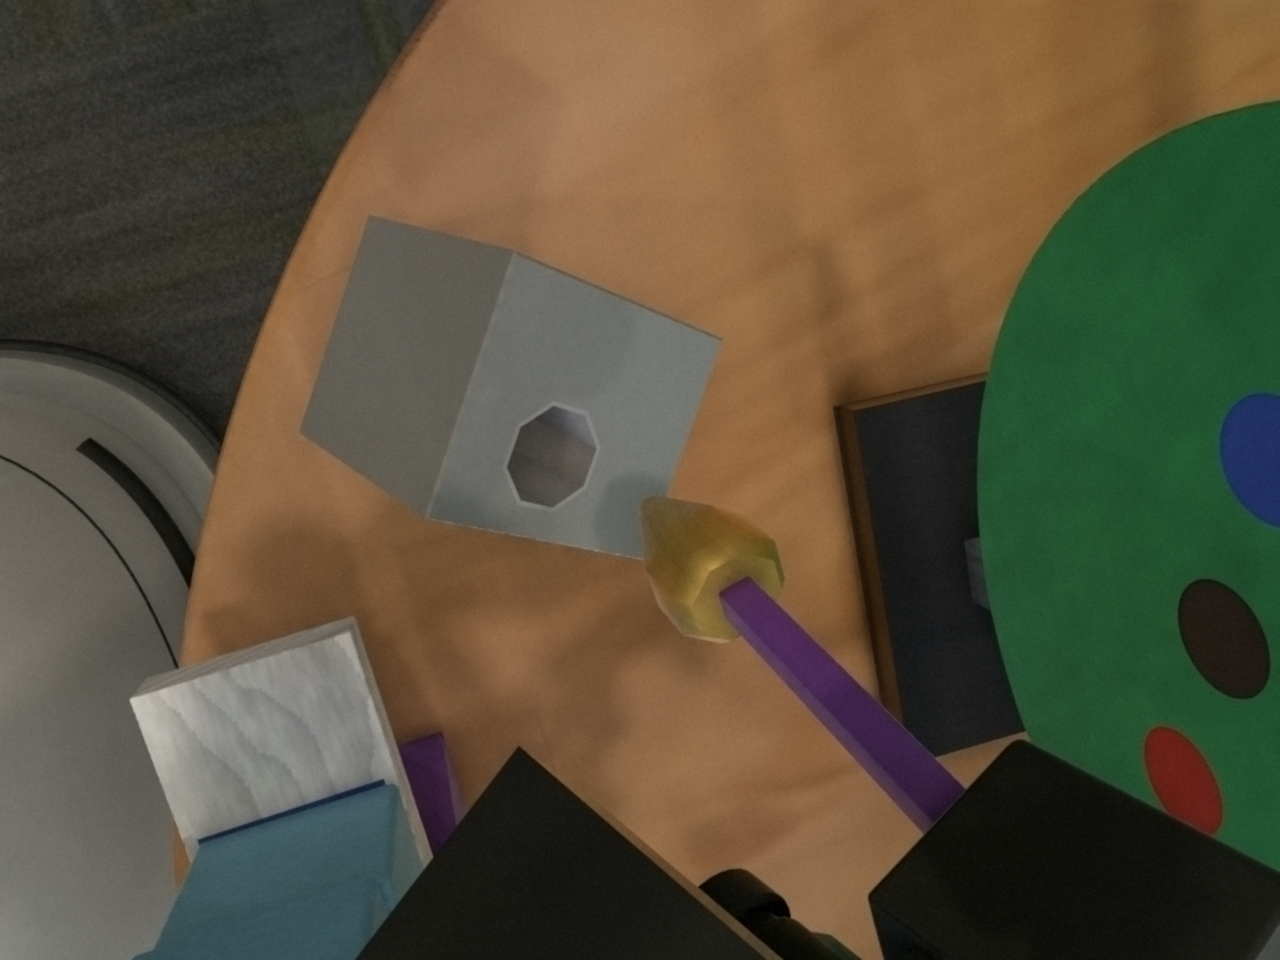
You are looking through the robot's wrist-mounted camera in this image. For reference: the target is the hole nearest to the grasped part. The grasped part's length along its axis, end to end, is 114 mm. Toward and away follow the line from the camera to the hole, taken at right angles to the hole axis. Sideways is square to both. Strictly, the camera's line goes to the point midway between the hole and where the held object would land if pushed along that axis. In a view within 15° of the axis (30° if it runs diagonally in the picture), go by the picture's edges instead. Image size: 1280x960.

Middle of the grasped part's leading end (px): (650, 506)
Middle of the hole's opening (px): (553, 457)
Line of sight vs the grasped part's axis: 37 degrees
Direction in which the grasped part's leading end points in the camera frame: [-0.41, -0.41, 0.81]
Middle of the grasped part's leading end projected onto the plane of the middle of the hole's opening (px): (555, 459)

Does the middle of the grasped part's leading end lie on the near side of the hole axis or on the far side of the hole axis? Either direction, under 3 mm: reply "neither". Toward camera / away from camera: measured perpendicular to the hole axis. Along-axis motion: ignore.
neither

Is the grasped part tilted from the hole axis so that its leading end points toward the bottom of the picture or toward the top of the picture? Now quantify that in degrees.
12 degrees up

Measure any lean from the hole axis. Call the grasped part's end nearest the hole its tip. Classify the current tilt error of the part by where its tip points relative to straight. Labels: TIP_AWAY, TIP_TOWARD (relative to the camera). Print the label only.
TIP_AWAY

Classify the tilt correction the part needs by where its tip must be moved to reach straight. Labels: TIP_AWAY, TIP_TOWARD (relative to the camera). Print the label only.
TIP_TOWARD
